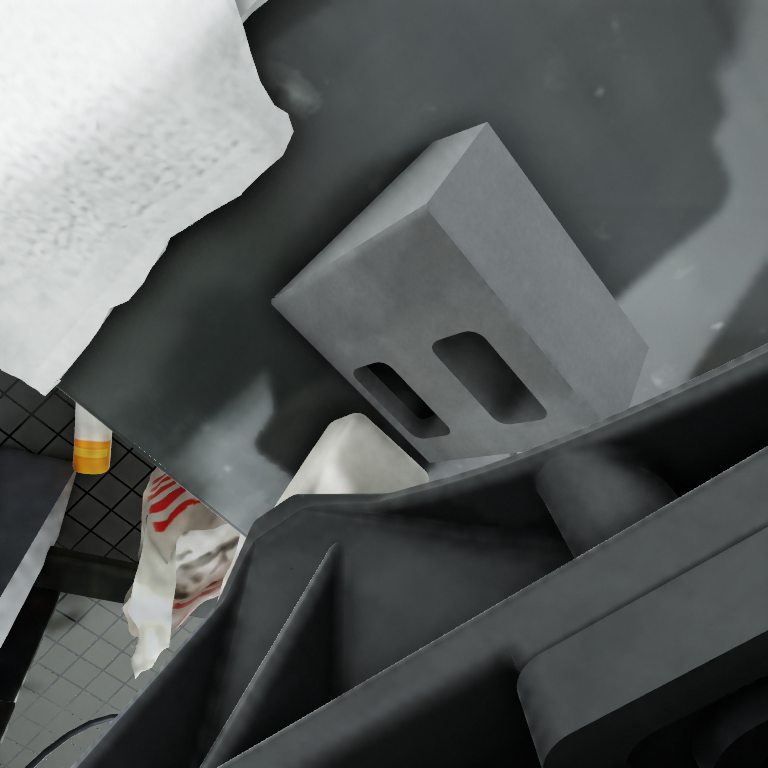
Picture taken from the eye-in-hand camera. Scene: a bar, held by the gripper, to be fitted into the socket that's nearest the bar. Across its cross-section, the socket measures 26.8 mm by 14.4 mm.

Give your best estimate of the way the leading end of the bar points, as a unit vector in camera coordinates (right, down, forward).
[0.46, -0.72, 0.52]
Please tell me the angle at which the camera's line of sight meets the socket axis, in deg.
59 degrees
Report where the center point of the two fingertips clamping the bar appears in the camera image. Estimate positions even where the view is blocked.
[318, 547]
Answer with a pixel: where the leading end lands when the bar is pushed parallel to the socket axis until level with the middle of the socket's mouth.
[405, 409]
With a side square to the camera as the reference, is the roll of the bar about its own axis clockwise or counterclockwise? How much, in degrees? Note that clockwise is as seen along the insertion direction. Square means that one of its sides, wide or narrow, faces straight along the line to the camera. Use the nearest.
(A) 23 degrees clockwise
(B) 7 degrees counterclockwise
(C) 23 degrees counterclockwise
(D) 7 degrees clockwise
A
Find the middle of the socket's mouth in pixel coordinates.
[401, 402]
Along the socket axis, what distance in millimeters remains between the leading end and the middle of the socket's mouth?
11.5 mm
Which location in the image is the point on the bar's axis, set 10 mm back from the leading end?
[364, 478]
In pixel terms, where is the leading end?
[384, 445]
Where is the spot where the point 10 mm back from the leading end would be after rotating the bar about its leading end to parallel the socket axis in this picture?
[364, 478]
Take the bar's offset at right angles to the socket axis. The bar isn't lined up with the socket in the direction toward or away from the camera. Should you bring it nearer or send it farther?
Nearer
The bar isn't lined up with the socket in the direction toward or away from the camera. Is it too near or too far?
Too far
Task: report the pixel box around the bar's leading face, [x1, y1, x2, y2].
[333, 406, 434, 479]
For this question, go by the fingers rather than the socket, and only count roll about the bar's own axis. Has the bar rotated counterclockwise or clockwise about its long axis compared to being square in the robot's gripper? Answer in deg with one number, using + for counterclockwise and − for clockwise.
+9
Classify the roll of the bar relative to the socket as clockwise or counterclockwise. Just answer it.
counterclockwise
